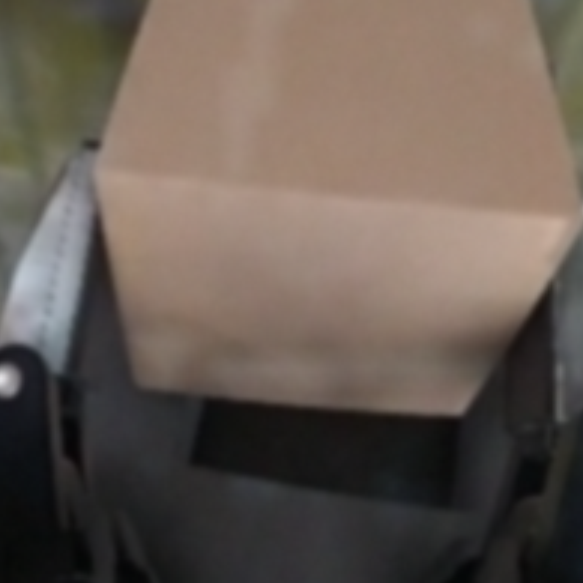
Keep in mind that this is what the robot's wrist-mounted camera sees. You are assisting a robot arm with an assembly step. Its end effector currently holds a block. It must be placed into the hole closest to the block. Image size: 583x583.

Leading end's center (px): (308, 272)
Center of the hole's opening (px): (360, 346)
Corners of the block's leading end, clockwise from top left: (183, 149), (445, 176), (462, 417), (133, 388)
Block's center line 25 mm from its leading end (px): (322, 195)
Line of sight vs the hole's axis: 24°
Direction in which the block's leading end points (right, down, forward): [-0.06, 0.70, 0.71]
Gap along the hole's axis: 4.4 mm
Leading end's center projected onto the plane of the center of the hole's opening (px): (306, 282)
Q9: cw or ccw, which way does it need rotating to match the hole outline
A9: cw
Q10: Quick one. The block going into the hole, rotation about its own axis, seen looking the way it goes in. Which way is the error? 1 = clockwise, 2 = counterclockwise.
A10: 2
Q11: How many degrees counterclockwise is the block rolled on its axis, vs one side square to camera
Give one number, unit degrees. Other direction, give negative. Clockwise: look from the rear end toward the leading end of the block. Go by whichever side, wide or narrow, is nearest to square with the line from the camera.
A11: +5
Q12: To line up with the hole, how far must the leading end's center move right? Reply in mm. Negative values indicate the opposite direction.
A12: +14.4
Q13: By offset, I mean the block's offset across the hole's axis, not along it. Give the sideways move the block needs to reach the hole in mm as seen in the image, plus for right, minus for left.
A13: +14.4 mm
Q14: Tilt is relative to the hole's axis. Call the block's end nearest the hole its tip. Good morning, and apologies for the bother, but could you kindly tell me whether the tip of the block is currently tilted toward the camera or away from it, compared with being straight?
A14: Toward
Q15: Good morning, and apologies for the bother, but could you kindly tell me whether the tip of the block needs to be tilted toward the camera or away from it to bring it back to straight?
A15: Away
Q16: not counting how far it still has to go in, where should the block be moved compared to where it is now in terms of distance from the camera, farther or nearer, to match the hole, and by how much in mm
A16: nearer, 10.3 mm
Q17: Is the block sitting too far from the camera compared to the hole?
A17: Yes
